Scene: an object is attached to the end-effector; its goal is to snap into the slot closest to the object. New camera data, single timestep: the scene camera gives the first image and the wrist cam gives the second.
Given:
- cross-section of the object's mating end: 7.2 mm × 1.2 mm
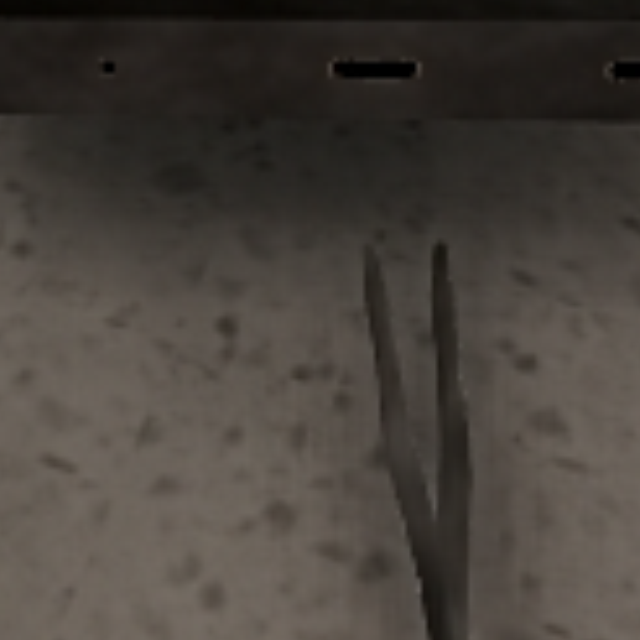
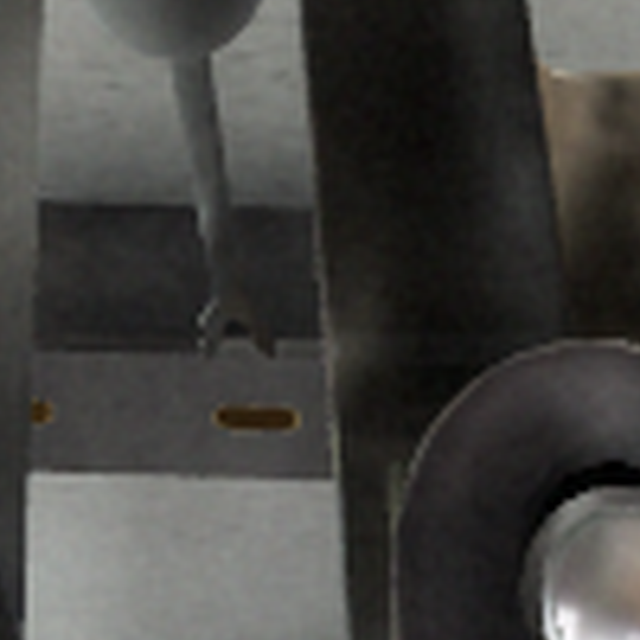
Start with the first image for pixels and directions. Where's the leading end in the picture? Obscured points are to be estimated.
(403, 245)
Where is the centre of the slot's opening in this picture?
(374, 69)
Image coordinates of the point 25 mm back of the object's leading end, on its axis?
(434, 506)
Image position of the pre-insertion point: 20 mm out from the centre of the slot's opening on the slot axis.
(387, 191)
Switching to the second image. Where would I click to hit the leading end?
(239, 354)
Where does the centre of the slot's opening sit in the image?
(256, 418)
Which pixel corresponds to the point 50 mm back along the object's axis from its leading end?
(224, 268)
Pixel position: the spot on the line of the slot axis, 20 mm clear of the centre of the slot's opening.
(257, 434)
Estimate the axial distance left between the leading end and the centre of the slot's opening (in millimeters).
18 mm
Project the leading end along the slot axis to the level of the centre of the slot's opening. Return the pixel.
(239, 344)
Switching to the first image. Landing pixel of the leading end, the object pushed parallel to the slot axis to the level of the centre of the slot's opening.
(390, 129)
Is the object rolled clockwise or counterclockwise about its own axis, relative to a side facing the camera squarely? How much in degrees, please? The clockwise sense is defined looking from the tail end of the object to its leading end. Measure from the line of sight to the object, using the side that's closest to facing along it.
Clockwise, 4°
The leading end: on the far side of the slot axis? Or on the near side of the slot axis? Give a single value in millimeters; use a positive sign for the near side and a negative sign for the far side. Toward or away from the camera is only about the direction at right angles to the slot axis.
-7
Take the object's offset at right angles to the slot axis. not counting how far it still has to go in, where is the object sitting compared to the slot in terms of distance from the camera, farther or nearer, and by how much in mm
farther, 7 mm
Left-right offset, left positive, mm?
-1 mm
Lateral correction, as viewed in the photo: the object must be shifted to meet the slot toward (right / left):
Left
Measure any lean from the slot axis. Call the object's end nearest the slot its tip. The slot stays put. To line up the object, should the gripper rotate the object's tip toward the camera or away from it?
Rotate the tip 10° away from the camera.
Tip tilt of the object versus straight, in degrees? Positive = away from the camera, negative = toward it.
-10°
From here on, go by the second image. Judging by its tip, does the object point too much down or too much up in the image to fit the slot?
down
